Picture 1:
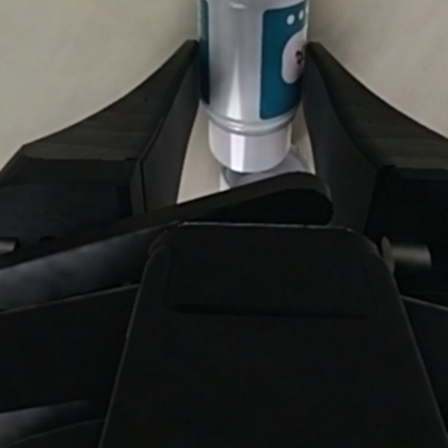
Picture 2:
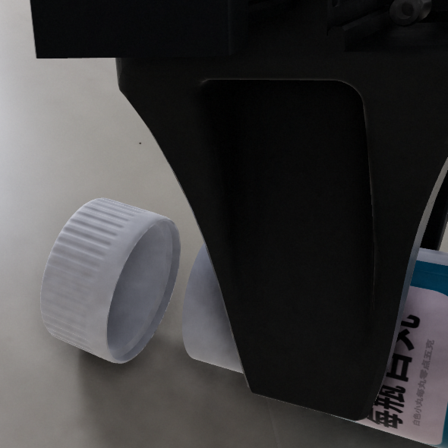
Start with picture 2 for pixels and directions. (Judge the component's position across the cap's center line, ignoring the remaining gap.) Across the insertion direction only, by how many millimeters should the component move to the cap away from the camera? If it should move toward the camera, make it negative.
-4.9 mm

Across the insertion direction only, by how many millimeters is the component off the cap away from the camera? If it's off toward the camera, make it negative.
+4.9 mm

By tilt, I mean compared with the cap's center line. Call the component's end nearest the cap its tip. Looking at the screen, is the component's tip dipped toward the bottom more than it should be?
Yes

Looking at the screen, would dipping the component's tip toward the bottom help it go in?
No

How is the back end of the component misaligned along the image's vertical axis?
Tilted up

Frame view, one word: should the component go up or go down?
down

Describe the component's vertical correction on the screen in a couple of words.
Move it down

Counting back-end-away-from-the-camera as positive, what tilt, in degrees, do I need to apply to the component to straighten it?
4 degrees
